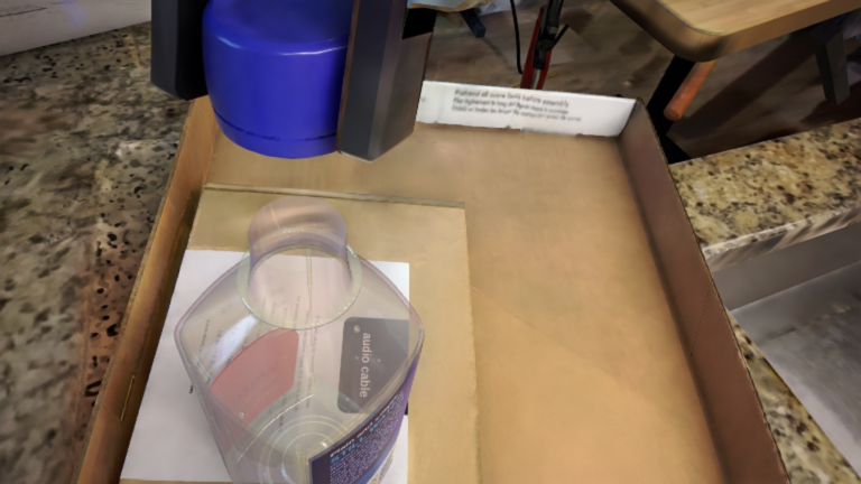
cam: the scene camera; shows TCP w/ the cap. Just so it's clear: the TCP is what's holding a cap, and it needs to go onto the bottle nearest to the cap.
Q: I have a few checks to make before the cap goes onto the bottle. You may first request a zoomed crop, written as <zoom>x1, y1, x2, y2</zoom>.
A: <zoom>30, 0, 500, 470</zoom>
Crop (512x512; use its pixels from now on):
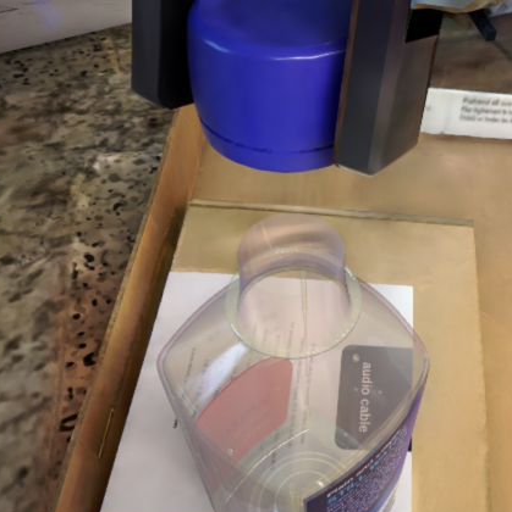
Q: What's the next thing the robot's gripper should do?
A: Tilt the cap's rear end 7.8° to the near side, pivoting on its bottom. Shift the cap 3.4 mm to the near side. Then push it straight on.
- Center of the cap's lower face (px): (288, 125)
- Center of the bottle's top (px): (291, 251)
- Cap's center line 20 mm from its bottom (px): (282, 19)
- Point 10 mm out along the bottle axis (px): (290, 221)
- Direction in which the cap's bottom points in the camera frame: [-0.11, 0.71, 0.70]
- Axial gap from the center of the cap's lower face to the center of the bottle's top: 32.8 mm
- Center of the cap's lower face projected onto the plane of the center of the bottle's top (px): (293, 239)
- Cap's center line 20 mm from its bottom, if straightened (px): (283, 28)
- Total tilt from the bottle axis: 7.8°
